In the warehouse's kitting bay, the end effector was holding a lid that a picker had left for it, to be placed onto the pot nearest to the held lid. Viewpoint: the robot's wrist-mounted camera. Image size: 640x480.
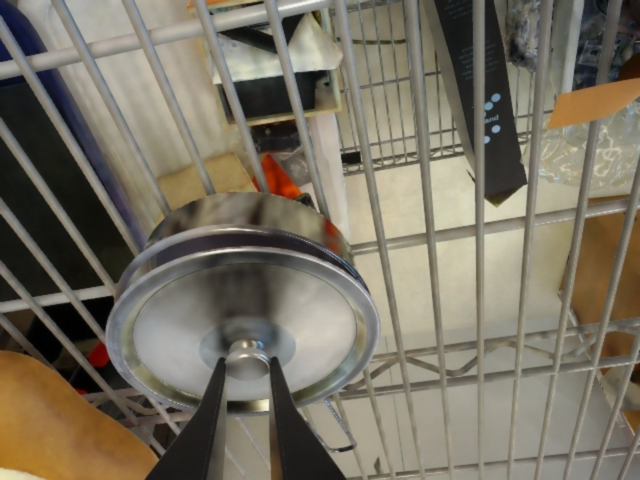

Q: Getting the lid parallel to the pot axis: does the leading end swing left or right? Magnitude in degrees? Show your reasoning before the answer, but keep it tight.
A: Leading end at (247, 339)
10 mm back along its center line: (248, 361)
If it were straight, that would be at (245, 361)
The difference has a component of 2.4 px right
At about 2.8 px/mm, that's 2.4 / 2.8 = 0.9 mm
Its back end leans asin(0.9 / 10) = 5° that way, so its leading end points left
Final answer: Right, 5 degrees
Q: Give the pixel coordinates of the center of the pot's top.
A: (246, 325)
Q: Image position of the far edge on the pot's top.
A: (239, 395)
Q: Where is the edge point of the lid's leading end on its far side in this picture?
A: (241, 401)
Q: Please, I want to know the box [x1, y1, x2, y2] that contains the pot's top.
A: [113, 228, 375, 394]
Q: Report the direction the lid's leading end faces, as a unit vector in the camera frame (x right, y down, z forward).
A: [-0.11, -0.67, 0.74]
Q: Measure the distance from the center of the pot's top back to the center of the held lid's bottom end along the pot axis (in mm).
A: 7.0 mm
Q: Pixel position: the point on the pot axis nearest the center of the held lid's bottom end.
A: (244, 339)
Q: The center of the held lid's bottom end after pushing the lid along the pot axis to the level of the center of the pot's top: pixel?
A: (249, 324)
